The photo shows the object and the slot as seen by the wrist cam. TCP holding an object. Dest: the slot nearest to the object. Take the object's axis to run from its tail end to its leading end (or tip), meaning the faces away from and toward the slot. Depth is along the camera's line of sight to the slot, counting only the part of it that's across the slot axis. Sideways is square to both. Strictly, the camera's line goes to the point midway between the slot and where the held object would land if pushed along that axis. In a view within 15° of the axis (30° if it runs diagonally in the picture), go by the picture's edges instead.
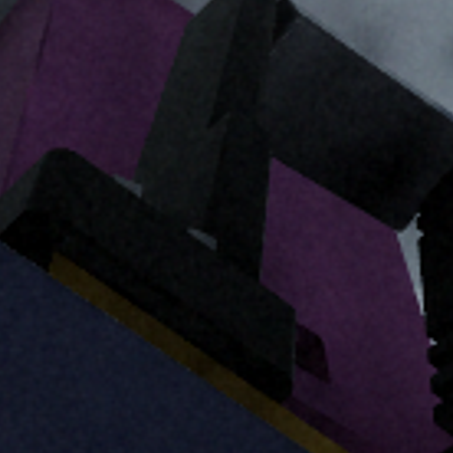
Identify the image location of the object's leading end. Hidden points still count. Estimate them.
[303, 169]
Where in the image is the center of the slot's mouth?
[204, 288]
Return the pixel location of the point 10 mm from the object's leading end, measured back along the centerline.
[345, 117]
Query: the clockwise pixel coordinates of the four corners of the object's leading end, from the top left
[196, 95], [382, 208], [402, 237], [211, 123]
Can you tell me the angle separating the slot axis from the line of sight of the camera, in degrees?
58.9
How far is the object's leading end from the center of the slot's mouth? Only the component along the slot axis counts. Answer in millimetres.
16 mm
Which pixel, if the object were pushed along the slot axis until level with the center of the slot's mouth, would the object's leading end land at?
[239, 245]
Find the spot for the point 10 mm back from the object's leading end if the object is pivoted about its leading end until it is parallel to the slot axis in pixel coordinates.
[344, 121]
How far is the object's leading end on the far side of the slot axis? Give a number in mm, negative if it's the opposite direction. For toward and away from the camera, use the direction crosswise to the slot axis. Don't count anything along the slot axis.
15
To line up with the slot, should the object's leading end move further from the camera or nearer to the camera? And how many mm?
15 mm nearer
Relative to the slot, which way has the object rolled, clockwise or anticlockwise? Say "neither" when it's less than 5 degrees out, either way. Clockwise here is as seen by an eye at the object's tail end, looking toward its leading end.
anticlockwise
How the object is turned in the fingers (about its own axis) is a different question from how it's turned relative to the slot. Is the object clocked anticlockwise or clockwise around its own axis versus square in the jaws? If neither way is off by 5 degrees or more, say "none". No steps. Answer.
anticlockwise
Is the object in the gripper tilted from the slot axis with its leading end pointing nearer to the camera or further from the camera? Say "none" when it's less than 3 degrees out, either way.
nearer
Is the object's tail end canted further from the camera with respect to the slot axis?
yes
